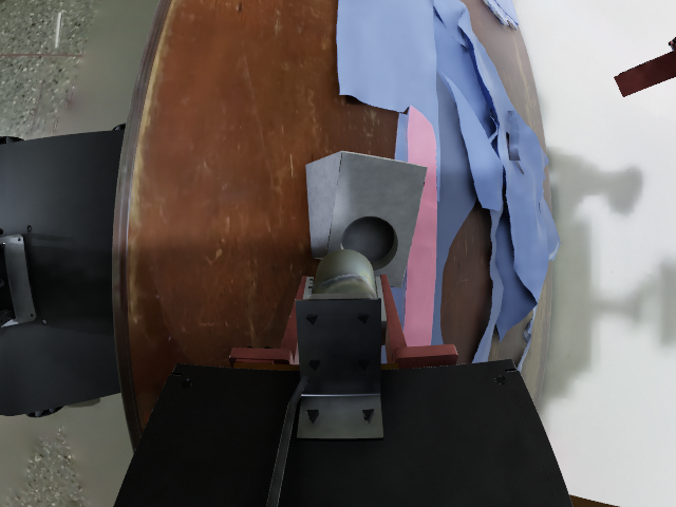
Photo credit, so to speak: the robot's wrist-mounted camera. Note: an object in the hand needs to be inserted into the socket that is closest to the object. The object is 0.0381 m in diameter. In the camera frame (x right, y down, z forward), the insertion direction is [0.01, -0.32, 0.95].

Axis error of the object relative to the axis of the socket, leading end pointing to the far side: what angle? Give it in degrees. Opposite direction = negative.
-3.3
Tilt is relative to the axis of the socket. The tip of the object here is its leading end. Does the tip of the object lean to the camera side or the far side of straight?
It leans to the camera side, by 3.3°.
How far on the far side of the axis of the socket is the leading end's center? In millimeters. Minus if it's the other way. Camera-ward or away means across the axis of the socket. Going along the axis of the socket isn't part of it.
17
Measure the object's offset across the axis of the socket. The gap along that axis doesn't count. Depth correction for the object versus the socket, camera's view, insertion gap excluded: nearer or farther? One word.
nearer
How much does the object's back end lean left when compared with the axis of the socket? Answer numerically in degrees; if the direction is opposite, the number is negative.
1.2
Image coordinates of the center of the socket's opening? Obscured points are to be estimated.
(369, 244)
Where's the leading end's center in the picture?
(344, 274)
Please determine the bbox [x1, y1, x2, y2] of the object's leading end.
[316, 248, 373, 299]
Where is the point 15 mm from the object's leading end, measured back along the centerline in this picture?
(344, 285)
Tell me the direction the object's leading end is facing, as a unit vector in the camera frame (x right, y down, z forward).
[0.02, -0.38, 0.92]
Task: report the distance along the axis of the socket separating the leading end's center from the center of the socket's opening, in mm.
7
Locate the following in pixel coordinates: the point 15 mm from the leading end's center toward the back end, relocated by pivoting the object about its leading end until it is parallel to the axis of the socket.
(345, 284)
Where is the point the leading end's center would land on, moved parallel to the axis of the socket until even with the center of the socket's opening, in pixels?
(344, 270)
